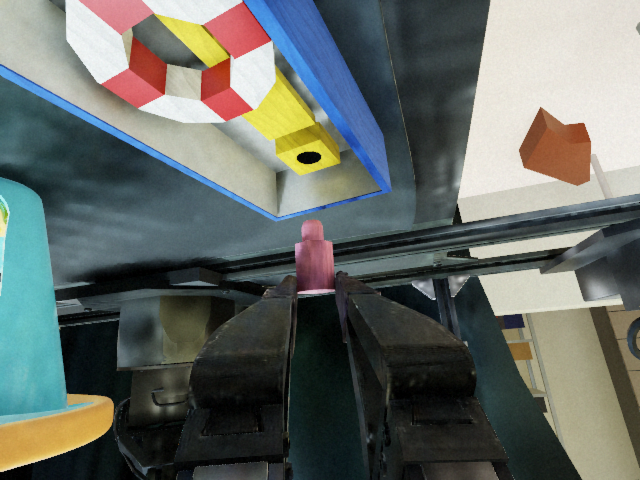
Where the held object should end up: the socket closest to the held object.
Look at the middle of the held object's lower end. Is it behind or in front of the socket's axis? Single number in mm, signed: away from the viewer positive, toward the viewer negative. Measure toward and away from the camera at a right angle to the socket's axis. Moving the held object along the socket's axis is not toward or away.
15
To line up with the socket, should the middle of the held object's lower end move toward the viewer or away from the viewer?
Toward
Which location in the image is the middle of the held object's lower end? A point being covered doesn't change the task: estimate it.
(311, 221)
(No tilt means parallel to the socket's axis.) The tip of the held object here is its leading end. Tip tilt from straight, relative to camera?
3° toward the camera.
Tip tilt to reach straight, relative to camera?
3° away from the camera.
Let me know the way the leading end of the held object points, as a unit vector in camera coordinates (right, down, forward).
[-0.07, -0.97, 0.25]
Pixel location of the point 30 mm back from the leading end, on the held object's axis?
(315, 285)
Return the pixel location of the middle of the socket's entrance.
(309, 159)
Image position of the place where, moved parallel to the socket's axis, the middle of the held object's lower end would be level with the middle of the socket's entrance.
(308, 175)
